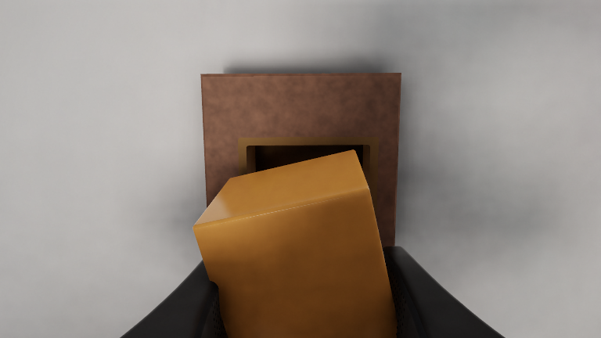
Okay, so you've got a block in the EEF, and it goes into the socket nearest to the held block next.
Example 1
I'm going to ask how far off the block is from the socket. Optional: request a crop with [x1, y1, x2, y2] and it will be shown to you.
[180, 48, 470, 338]
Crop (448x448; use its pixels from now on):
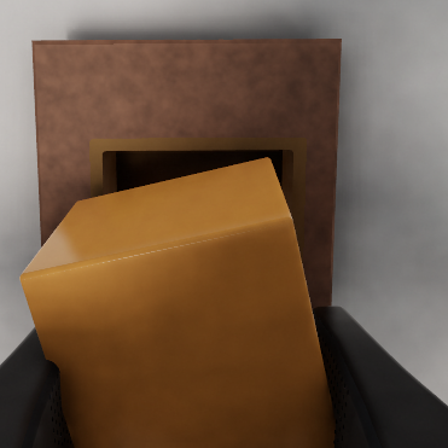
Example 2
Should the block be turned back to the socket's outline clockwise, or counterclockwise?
clockwise
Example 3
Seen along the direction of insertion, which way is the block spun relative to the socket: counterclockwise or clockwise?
It's spun counterclockwise.
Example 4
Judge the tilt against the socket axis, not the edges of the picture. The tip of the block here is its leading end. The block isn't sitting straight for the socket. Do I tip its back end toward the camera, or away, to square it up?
Toward
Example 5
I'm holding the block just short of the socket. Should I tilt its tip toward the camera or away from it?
Away from the camera.
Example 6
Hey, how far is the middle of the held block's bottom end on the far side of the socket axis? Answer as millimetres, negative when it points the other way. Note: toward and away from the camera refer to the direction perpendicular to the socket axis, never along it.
3
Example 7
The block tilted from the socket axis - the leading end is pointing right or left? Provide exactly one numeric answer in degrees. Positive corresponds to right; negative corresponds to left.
0
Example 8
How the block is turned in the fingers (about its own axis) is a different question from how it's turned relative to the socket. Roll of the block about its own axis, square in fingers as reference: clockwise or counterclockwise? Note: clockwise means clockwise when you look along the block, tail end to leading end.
Counterclockwise
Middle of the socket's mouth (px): (197, 242)
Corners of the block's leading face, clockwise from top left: (74, 199), (269, 155), (308, 338), (125, 373)
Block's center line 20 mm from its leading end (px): (190, 313)
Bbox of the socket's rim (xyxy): [101, 149, 293, 332]
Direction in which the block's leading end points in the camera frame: [0.05, -0.25, 0.97]
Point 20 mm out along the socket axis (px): (195, 271)
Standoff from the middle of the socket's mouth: 9 mm
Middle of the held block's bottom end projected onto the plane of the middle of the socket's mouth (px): (194, 257)
